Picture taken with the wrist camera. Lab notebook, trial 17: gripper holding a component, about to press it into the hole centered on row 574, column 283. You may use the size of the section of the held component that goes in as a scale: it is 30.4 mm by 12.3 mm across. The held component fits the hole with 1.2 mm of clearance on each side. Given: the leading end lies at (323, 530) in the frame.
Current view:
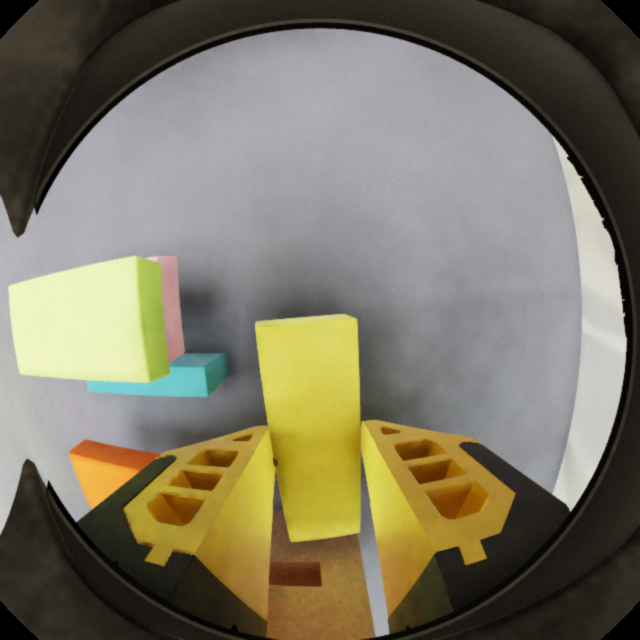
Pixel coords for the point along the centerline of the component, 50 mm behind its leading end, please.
(314, 441)
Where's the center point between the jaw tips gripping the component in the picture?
(315, 435)
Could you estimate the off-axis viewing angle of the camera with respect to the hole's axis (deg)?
35 degrees
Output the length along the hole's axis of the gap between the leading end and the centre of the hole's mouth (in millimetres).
16.2 mm
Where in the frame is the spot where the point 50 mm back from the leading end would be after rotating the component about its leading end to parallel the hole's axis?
(315, 437)
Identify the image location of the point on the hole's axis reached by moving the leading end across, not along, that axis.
(278, 553)
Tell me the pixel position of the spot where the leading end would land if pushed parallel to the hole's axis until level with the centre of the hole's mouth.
(324, 552)
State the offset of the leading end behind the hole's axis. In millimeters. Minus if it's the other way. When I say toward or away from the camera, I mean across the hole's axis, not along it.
10.9
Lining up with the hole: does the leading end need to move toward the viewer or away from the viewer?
toward
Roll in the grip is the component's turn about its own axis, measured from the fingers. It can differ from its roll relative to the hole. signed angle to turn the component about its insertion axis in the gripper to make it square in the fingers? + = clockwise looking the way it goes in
+9°
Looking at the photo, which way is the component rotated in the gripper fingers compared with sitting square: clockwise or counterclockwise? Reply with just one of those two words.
counterclockwise
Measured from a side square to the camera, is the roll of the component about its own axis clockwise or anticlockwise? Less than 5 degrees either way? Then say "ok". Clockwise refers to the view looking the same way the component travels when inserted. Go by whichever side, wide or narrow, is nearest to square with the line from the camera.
anticlockwise
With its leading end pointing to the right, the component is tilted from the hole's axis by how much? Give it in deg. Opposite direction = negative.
1
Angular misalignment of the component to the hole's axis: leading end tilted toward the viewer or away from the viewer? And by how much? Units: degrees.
away, 3 degrees
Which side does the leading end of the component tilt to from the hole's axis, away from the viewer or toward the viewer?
away
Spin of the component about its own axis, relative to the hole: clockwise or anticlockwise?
anticlockwise
